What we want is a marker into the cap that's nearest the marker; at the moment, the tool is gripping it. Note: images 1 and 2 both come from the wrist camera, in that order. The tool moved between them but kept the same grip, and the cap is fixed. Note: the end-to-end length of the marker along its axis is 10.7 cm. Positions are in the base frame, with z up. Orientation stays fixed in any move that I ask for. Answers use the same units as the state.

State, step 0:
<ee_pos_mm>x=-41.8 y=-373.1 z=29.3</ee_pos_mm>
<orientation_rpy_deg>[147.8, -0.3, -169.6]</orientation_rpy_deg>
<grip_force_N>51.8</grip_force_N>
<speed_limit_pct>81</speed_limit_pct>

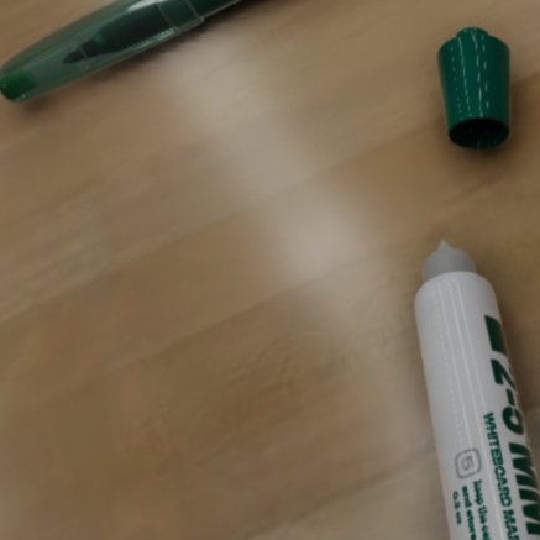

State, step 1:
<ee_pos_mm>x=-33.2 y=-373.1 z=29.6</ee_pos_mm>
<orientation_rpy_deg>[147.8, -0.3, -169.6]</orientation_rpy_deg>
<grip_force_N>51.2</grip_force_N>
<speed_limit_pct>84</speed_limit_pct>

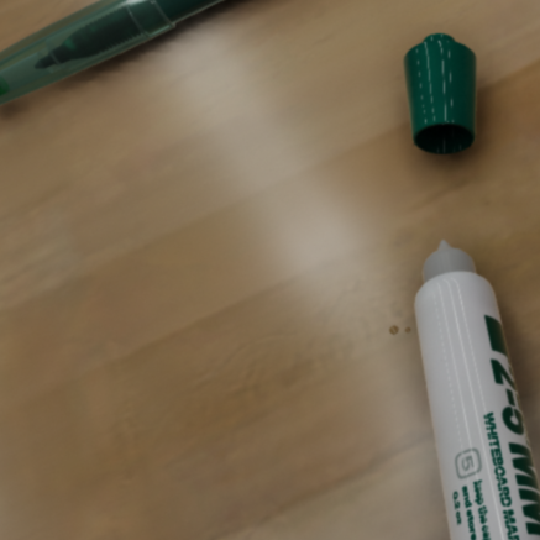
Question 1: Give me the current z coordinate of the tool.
29.6 mm
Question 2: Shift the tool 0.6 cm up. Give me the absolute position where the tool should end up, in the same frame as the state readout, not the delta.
x=-33.2 y=-373.1 z=35.6
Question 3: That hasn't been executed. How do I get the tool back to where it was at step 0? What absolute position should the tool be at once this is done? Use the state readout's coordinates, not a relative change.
x=-41.8 y=-373.1 z=29.3
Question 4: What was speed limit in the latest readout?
84%
